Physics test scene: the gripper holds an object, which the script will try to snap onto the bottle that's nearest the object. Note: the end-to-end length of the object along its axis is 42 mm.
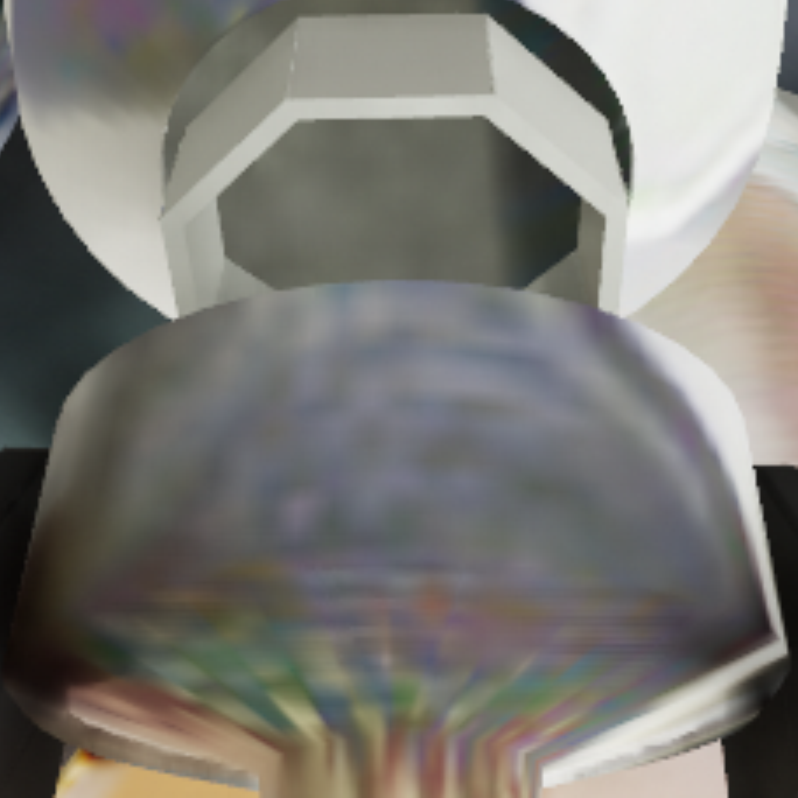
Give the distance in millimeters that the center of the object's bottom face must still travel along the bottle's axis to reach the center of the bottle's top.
14.3 mm
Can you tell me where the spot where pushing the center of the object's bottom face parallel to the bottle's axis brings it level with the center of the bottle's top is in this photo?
(406, 288)
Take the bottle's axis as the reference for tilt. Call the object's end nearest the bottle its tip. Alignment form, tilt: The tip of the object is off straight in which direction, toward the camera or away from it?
The tip is off straight by 14° toward the camera.
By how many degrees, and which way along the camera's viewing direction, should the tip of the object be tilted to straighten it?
14° away from the camera
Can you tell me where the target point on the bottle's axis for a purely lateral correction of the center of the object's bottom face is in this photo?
(394, 458)
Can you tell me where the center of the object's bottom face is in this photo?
(404, 459)
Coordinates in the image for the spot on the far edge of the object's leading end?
(401, 584)
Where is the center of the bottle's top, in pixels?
(397, 288)
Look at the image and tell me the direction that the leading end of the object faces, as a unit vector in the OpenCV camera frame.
[-0.02, -0.76, 0.65]
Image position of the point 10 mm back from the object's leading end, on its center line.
(402, 644)
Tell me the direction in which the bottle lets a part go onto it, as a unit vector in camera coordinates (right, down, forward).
[-0.03, -0.58, 0.82]
